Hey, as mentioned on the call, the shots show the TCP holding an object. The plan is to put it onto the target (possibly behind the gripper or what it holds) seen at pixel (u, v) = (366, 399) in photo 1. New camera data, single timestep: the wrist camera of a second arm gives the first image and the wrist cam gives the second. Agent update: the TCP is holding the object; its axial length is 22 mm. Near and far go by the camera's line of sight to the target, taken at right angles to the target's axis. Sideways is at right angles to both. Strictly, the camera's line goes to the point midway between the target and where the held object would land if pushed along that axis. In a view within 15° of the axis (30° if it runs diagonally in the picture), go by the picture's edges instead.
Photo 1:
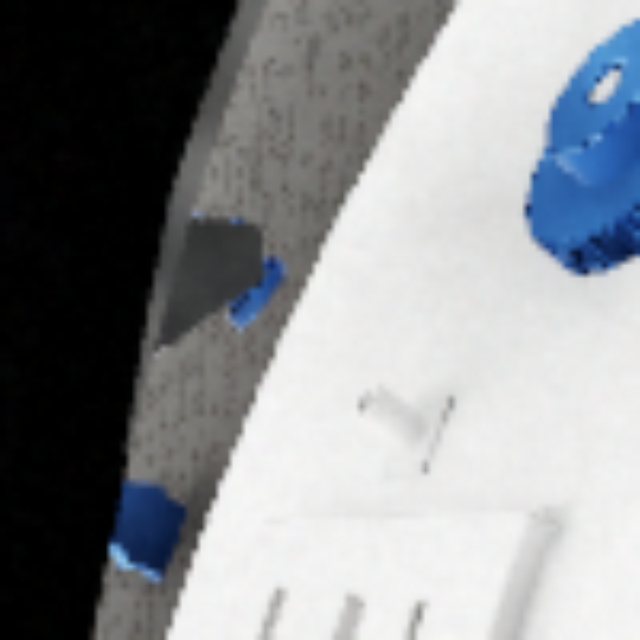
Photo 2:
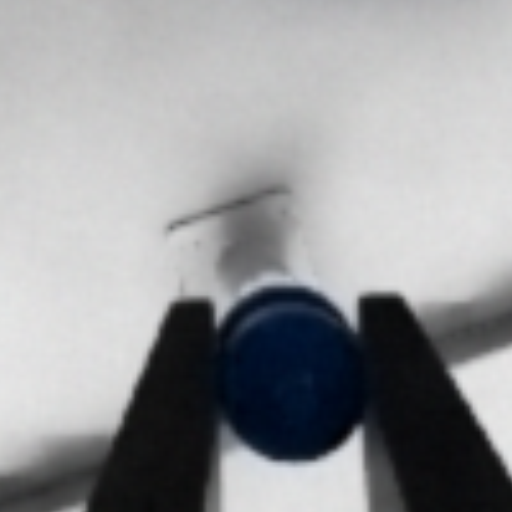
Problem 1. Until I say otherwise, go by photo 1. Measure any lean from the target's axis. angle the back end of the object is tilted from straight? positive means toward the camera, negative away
-9°
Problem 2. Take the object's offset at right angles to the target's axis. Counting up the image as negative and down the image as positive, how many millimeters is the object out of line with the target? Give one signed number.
-3.6 mm
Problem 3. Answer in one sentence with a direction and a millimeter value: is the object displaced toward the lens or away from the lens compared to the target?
It is displaced 5.4 mm away from the lens.
